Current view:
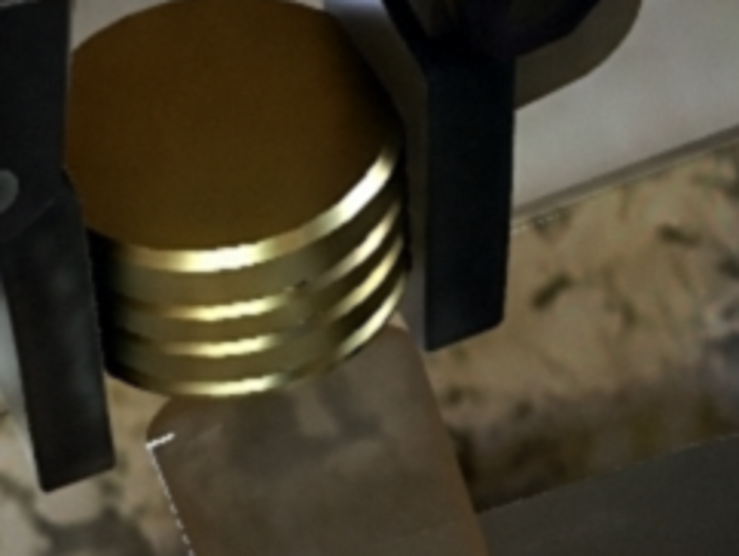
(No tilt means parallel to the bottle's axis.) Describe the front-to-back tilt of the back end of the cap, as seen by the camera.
Leaning toward the camera
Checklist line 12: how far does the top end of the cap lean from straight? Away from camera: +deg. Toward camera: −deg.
-30.0°
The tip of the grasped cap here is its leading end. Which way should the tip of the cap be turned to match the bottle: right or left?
Right
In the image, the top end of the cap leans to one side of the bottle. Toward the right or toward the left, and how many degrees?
Toward the right, 8.8°
